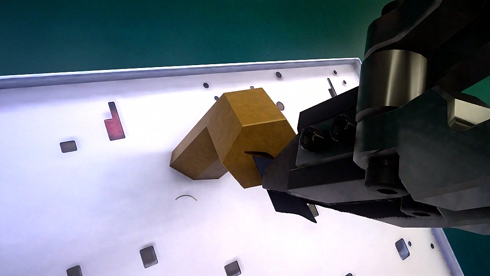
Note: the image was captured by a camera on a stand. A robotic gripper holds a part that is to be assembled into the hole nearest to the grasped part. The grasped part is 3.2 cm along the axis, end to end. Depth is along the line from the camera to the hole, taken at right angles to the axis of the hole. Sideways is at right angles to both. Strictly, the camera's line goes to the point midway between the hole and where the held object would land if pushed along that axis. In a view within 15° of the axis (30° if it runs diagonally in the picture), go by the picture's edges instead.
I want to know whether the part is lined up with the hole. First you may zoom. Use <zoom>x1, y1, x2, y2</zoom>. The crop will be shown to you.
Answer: <zoom>210, 110, 340, 240</zoom>
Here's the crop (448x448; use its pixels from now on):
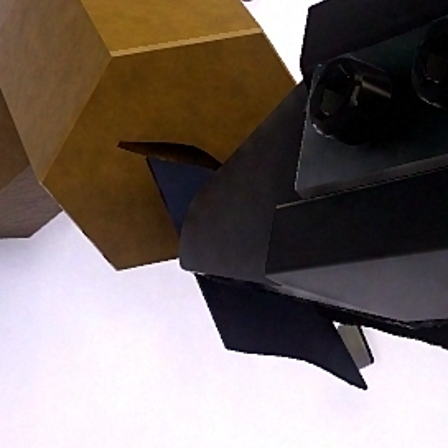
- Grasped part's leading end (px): (209, 174)
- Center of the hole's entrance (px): (186, 156)
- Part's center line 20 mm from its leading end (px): (262, 285)
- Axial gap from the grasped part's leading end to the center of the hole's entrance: 3.2 mm
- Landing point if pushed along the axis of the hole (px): (199, 158)
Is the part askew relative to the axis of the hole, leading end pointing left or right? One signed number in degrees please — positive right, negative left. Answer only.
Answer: 3
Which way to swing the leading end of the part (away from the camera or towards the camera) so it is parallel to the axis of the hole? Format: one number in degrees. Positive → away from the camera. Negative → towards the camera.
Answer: -5
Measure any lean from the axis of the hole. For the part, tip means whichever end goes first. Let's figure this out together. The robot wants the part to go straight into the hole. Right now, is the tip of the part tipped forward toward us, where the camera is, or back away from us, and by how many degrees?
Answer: Back away from us, 5 degrees.
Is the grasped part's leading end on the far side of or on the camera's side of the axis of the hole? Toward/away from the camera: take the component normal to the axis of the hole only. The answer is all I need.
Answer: Far side
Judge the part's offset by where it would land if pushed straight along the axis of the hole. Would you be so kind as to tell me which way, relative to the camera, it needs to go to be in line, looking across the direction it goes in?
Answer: Toward the camera
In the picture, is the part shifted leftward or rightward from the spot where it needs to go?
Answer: It's shifted rightward.
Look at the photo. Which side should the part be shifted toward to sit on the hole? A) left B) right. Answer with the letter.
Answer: A
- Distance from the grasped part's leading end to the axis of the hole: 1.5 mm
